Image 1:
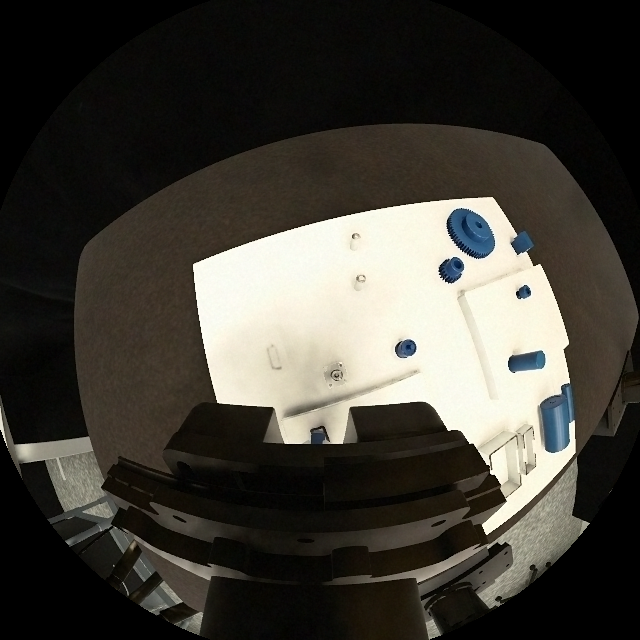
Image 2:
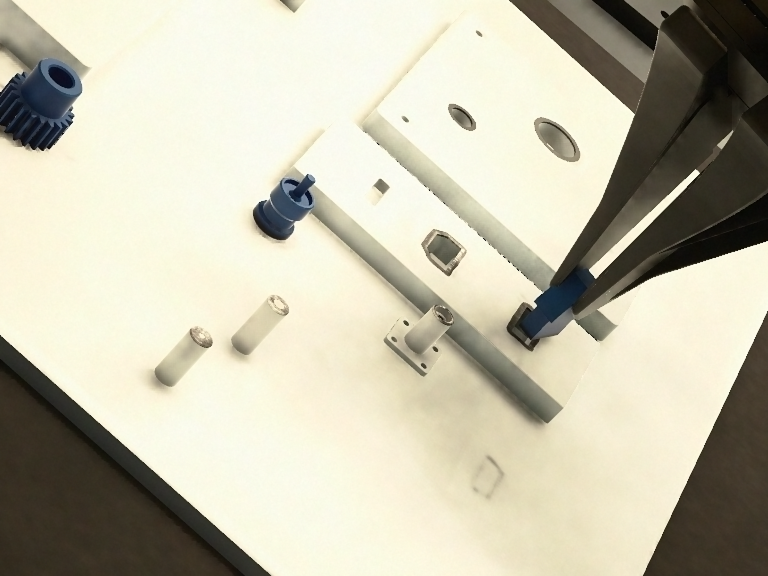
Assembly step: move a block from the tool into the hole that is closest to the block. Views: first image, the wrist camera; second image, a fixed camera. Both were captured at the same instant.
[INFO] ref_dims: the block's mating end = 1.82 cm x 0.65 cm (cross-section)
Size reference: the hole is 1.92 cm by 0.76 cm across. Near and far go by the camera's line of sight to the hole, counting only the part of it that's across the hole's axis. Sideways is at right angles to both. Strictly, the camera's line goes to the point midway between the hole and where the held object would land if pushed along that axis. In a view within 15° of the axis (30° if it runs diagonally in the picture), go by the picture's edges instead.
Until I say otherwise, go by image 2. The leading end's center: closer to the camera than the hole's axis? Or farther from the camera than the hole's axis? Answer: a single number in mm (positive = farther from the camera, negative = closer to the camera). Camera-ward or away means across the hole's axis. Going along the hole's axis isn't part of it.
-0.9
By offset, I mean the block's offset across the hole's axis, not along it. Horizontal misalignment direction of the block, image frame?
right
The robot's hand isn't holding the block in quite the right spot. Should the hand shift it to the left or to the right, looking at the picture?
It should shift it to the left.
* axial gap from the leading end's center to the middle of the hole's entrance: 2.2 mm
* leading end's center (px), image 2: [538, 330]
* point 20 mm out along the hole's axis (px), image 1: [321, 448]
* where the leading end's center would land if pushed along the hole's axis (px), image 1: [316, 440]
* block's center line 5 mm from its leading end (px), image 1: [316, 443]
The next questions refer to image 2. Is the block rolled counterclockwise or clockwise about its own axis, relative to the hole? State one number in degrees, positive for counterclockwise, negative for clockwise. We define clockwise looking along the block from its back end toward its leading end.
-23
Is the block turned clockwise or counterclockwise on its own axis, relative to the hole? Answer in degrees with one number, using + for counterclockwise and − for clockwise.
-23
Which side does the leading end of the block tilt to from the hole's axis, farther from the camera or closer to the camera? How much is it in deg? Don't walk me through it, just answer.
closer, 4 degrees
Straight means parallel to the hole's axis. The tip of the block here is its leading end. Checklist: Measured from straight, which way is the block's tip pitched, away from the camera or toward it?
The tip is pitched 4° toward the camera.
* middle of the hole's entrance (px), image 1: [321, 441]
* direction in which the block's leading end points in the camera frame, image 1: [-0.01, 0.17, 0.99]
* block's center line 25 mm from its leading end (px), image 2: [587, 279]
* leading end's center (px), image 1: [316, 441]
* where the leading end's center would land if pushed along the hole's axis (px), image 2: [533, 334]
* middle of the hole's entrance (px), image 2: [527, 326]
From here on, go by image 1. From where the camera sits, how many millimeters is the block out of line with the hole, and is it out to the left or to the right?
3.4 mm, to the left
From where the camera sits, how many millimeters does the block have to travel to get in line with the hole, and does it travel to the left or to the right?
3.4 mm, to the right
